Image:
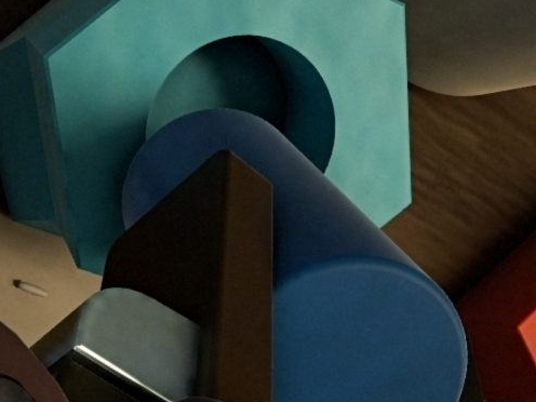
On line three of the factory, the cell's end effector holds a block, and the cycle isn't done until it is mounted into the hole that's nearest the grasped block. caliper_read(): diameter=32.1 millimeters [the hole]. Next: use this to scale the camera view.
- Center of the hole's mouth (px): (242, 136)
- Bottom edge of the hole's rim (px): (241, 231)
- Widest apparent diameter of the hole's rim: 200 px
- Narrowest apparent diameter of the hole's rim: 184 px
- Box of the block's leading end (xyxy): [120, 106, 301, 280]
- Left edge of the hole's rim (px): (145, 141)
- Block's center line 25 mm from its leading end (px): (253, 258)
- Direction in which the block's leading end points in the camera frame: [-0.22, -0.38, 0.90]
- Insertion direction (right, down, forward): [-0.27, -0.30, 0.91]
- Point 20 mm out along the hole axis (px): (285, 164)
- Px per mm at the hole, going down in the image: 6.1
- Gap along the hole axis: 3.5 mm
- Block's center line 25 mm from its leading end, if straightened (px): (263, 244)
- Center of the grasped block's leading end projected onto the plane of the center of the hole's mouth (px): (206, 191)
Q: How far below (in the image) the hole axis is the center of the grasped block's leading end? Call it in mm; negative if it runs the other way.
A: +8.8
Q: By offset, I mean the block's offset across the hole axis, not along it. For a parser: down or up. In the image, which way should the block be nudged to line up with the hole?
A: up
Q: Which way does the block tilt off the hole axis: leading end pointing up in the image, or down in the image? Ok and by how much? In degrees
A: 4° up
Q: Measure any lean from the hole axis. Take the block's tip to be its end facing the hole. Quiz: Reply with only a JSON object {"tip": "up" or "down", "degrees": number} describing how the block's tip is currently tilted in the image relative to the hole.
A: {"tip": "up", "degrees": 4}
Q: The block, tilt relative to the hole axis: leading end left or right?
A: Right
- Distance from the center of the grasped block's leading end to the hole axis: 10.6 mm
